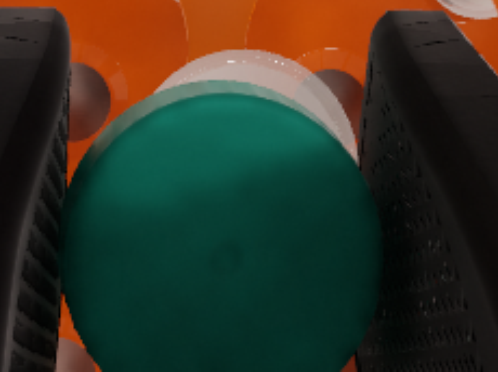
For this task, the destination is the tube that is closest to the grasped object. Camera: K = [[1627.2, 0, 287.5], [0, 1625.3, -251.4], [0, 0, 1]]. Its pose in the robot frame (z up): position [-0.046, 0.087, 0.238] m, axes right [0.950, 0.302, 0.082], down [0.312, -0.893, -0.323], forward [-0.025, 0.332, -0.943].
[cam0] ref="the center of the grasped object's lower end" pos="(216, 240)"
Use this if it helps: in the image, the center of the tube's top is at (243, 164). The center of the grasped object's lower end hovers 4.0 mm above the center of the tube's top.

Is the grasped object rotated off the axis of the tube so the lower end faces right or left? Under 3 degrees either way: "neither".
neither

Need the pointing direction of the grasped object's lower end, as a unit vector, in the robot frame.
[-0.05, 0.12, -0.99]

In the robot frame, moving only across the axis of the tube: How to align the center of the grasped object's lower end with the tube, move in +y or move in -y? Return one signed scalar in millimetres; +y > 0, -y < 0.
6

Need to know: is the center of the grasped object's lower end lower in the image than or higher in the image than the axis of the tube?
lower

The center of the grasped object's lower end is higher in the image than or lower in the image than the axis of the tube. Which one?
lower

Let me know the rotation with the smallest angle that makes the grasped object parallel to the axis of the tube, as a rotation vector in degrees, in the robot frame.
[-7, -3, 0]

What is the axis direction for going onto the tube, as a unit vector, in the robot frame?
[0.00, 0.00, -1.00]

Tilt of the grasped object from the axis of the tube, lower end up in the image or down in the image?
up

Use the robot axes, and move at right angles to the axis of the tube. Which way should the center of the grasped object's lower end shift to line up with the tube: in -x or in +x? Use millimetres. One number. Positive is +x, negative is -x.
0
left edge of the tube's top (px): (126, 164)
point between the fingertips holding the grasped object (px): (212, 105)
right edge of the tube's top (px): (359, 165)
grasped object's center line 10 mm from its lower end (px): (224, 255)
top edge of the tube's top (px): (244, 47)
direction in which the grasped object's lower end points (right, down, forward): [-0.09, 0.20, 0.98]
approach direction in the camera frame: [-0.08, 0.32, 0.94]
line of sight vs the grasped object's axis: 6.1 degrees
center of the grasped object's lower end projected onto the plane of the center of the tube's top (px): (213, 242)
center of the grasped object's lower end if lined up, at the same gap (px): (246, 160)
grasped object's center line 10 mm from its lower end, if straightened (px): (222, 233)
